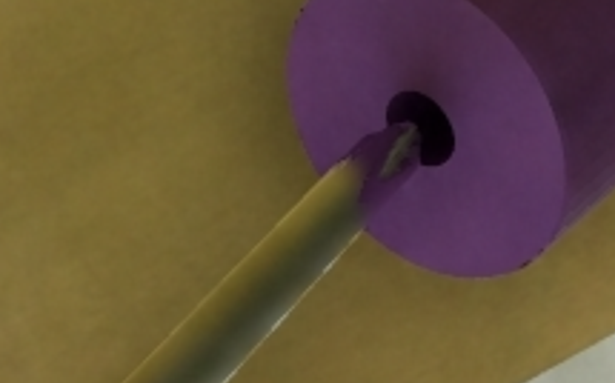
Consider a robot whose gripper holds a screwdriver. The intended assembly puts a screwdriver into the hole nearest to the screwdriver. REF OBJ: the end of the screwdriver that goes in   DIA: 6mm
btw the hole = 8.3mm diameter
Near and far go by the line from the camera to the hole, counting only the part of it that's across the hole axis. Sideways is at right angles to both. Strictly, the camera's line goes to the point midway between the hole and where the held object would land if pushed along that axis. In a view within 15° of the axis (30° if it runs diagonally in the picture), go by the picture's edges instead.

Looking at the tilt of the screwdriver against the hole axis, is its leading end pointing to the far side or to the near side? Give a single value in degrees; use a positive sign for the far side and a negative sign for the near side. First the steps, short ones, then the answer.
If it were straight, the screwdriver would be seen about 47° from end-on
It's seen about 40° from end-on
Its back end leans 47 - 40 = 7° to the near side, so its leading end points to the far side
=> 7
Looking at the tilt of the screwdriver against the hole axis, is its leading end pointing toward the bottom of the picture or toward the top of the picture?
up
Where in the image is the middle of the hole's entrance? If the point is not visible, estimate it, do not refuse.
(420, 128)
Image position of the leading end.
(410, 131)
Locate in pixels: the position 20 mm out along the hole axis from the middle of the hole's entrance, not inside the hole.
(291, 223)
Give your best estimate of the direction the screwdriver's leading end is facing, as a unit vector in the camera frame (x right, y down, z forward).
[0.41, -0.51, 0.75]
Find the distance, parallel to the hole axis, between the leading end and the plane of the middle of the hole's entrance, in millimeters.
1.5 mm
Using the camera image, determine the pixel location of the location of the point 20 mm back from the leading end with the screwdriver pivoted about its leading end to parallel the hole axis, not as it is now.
(280, 227)
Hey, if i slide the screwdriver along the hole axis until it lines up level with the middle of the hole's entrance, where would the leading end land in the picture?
(419, 125)
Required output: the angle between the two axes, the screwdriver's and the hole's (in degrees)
10°
